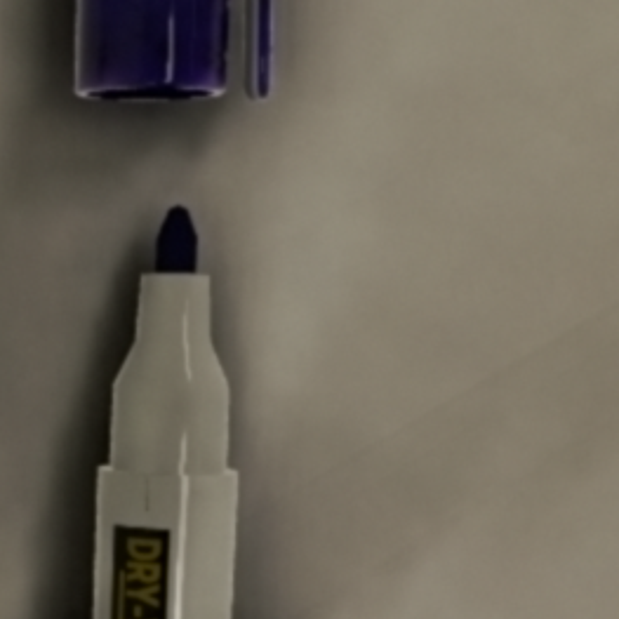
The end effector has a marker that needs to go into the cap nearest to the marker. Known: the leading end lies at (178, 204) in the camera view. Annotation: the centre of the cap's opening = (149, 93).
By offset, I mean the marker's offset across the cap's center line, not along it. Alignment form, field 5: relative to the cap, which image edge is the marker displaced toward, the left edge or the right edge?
Right edge
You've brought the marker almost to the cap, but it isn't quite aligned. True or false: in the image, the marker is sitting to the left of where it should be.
False
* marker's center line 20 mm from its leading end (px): (170, 391)
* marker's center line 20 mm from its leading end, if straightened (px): (171, 391)
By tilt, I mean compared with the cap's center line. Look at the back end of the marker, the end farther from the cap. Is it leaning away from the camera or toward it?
Toward it
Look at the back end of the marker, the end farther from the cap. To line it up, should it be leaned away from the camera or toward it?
Away
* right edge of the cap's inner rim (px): (214, 92)
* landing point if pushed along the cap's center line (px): (182, 96)
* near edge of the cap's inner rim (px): (149, 86)
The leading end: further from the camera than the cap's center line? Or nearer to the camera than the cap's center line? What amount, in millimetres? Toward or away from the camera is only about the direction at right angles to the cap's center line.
Hard to tell from this view: somewhere between 6 mm nearer and 5 mm further. I'd look again from closer, or from another side.
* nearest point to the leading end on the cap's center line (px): (145, 203)
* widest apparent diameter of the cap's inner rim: 128 px
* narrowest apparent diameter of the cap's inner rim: 13 px
